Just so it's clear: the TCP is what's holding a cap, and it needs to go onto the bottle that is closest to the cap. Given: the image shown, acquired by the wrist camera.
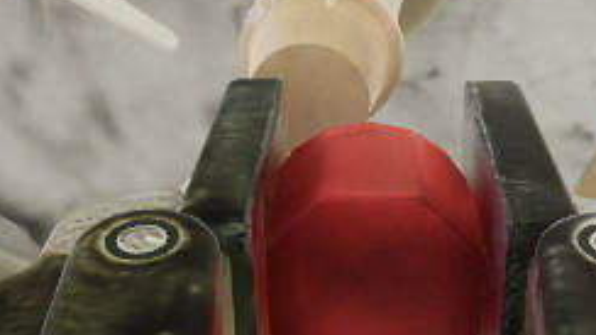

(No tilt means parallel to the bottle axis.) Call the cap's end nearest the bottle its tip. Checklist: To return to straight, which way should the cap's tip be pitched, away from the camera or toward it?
The tip should be pitched 2° away from the camera.
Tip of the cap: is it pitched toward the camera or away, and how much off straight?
Toward, 2°
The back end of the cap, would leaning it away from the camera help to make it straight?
No
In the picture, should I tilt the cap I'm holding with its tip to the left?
No
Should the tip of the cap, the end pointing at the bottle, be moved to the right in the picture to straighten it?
Yes
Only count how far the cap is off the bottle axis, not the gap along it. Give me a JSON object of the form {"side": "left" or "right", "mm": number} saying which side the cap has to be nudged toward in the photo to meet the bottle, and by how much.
{"side": "left", "mm": 10.0}
